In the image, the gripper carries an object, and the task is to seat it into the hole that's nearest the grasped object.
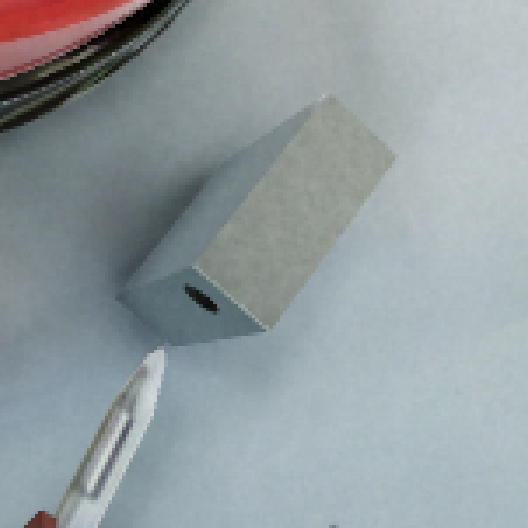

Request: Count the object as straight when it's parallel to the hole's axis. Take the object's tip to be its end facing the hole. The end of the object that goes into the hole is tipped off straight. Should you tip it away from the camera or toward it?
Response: toward
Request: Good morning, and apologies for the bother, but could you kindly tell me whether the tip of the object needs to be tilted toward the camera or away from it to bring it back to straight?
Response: Toward
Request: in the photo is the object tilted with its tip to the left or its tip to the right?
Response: left
